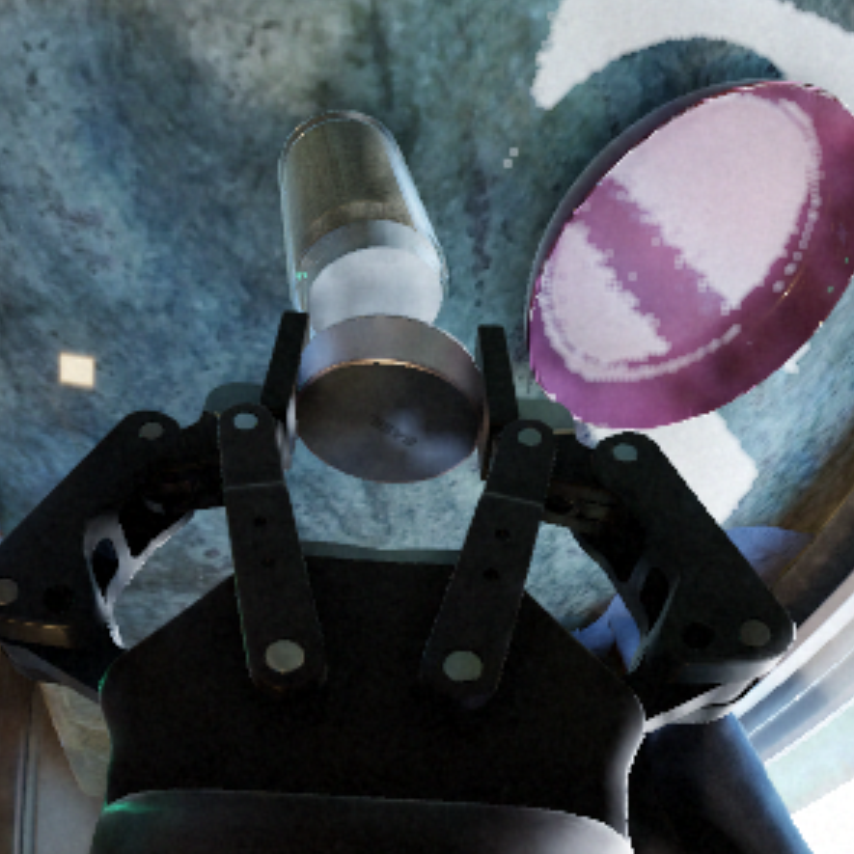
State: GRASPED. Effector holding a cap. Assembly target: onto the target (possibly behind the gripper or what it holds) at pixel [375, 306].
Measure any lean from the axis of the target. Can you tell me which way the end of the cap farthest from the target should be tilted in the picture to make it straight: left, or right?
Right
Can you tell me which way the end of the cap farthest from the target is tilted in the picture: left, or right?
Left
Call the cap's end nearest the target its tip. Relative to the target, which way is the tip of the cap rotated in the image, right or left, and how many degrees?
Right, 15 degrees
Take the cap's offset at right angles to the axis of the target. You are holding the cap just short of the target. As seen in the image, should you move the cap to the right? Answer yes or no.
Yes
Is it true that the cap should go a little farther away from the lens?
No
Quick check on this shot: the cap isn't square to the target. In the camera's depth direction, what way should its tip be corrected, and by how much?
Toward the camera, 4°
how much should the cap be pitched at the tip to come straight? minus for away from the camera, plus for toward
+4°
